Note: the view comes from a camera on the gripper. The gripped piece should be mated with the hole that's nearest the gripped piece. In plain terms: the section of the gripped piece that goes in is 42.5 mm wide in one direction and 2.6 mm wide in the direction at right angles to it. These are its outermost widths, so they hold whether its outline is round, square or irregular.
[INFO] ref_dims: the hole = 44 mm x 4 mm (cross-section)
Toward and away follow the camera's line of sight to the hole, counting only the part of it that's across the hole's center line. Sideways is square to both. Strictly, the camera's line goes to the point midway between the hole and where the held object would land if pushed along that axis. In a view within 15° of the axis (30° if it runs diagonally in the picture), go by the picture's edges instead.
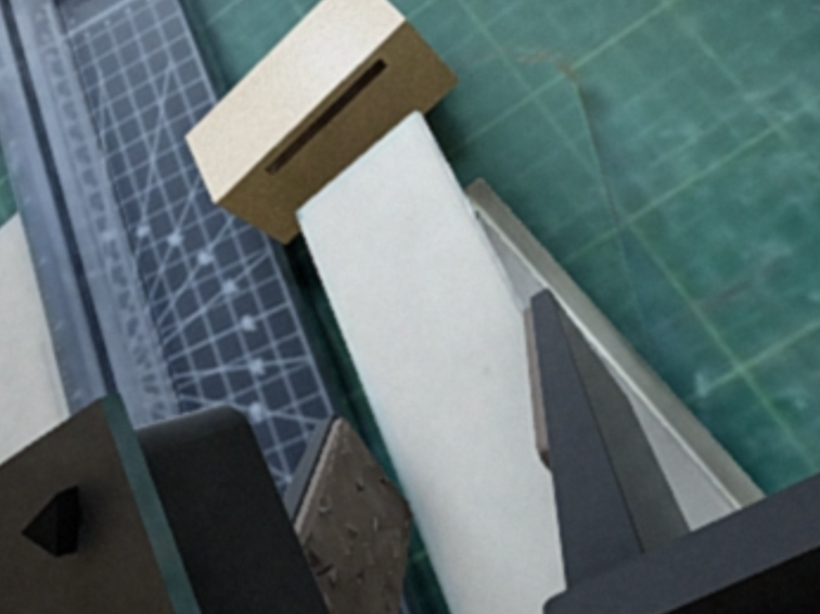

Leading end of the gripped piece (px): (353, 163)
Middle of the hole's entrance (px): (325, 118)
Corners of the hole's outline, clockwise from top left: (263, 169), (380, 57), (388, 65), (273, 175)
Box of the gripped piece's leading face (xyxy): [298, 106, 414, 213]
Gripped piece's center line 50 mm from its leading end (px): (440, 350)
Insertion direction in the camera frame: [-0.40, -0.56, 0.72]
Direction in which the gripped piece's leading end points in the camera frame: [-0.35, -0.75, 0.56]
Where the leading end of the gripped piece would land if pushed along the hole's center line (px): (318, 111)
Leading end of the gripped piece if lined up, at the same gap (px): (361, 169)

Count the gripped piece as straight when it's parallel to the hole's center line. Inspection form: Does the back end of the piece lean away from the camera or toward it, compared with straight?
The back end leans 12° away from the camera.

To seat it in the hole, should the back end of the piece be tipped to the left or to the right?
right

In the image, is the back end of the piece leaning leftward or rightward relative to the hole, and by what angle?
Leftward, 9°

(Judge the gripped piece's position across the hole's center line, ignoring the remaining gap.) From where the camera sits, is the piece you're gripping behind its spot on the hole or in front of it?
In front

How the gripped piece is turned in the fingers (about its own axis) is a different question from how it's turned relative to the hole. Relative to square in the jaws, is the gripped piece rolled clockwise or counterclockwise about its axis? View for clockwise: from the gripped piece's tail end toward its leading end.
Counterclockwise

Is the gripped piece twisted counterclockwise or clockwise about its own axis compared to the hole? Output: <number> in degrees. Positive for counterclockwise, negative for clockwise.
+12

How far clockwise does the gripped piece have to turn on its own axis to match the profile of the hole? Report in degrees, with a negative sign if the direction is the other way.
+12
